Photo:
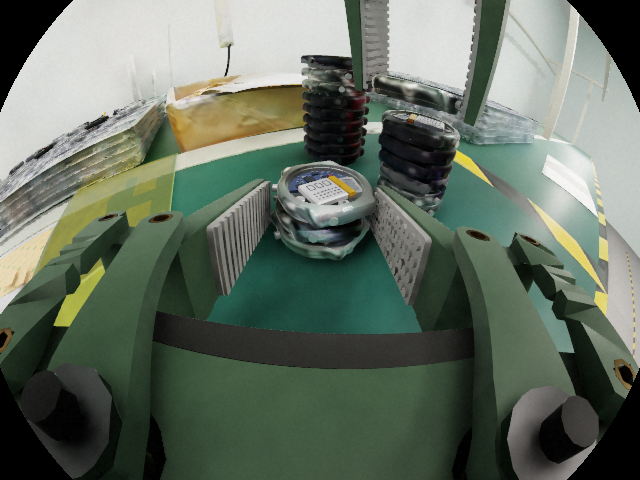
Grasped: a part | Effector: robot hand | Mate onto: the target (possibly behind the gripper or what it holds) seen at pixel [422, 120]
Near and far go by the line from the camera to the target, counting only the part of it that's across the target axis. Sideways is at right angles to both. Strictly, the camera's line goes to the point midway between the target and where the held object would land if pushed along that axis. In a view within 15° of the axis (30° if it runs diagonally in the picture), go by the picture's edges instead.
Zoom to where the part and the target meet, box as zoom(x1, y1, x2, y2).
zoom(270, 0, 490, 220)
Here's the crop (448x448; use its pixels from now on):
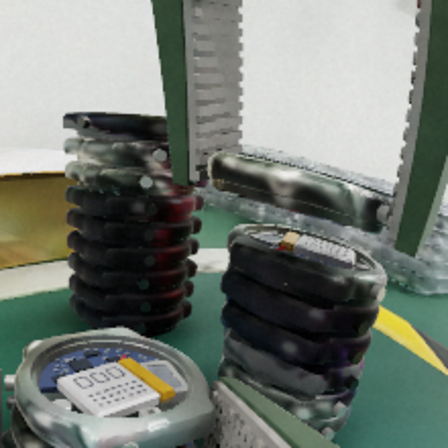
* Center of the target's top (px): (311, 244)
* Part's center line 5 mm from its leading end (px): (299, 188)
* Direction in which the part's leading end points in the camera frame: [-0.10, 0.76, 0.65]
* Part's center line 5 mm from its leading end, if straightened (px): (299, 188)
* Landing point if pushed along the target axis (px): (287, 247)
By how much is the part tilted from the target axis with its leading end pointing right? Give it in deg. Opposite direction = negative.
-1.4
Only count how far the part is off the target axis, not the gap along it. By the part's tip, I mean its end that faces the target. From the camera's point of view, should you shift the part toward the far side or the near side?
The far side
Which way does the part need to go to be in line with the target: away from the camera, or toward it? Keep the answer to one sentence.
It needs to go away from the camera.
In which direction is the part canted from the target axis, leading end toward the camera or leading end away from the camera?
Toward
